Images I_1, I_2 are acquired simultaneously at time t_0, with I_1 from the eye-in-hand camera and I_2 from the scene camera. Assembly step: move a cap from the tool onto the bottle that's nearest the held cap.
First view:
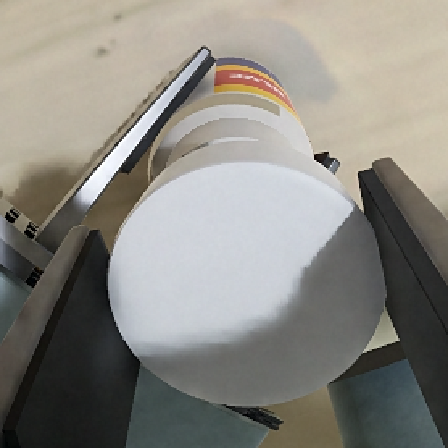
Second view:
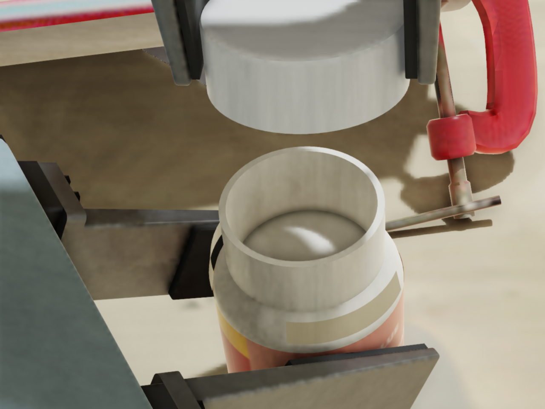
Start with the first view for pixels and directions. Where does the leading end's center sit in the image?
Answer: (247, 258)

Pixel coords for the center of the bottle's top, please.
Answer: (235, 212)

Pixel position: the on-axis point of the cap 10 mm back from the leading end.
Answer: (247, 277)

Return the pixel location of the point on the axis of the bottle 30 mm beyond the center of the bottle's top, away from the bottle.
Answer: (238, 270)

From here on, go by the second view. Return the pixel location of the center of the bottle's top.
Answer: (301, 203)

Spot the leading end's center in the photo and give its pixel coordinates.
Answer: (307, 79)

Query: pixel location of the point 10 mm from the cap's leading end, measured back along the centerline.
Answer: (305, 44)

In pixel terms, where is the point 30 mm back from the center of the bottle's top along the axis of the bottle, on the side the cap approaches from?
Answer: (292, 123)

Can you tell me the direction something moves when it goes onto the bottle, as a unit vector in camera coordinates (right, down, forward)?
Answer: [0.09, 0.69, 0.72]

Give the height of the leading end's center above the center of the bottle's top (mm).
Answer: 38.0

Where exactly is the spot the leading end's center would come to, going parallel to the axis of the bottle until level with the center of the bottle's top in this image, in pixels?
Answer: (316, 182)

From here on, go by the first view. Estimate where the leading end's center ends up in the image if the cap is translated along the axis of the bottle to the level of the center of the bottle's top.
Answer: (241, 185)

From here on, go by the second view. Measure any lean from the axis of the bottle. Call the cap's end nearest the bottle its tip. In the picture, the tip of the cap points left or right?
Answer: left

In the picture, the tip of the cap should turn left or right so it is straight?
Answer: right

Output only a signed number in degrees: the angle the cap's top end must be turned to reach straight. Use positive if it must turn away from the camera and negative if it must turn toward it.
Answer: -10

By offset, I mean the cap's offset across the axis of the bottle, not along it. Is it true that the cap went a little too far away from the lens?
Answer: Yes

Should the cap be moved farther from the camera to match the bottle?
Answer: No
